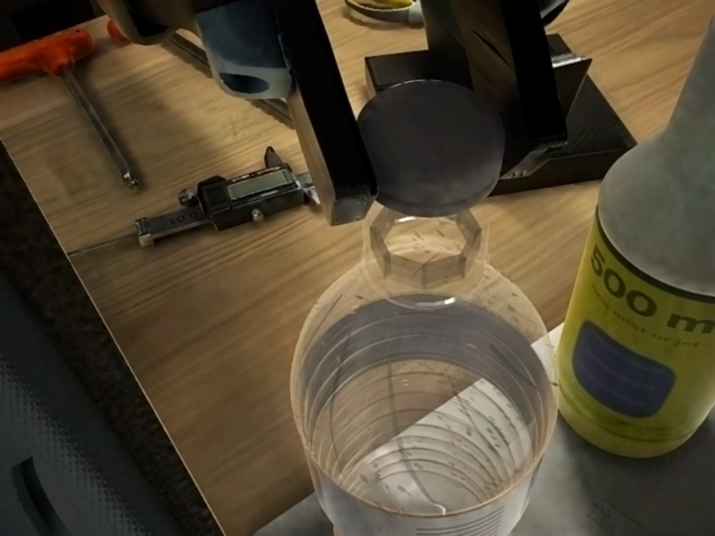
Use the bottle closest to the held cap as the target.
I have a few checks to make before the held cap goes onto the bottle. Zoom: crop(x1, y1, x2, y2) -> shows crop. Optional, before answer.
crop(340, 110, 570, 340)
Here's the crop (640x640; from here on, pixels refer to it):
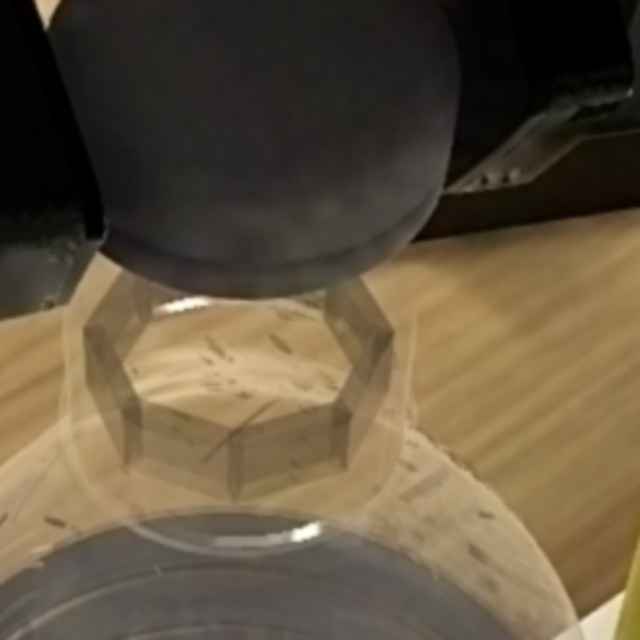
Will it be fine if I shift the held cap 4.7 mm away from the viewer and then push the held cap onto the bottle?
Not yet. That move goes the wrong way. Swing the held cap's top 2 degrees to the left and 6 degrees away from the viewer, pivoting on its leading end. Move the held cap 4.7 mm toward the viewer. Then push it straight on.
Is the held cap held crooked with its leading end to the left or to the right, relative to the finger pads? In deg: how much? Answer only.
Left, 1 degree
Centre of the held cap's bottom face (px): (241, 150)
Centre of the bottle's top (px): (237, 329)
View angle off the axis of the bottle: 45 degrees
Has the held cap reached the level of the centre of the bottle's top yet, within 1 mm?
No
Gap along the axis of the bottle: 11.9 mm
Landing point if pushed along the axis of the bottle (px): (239, 282)
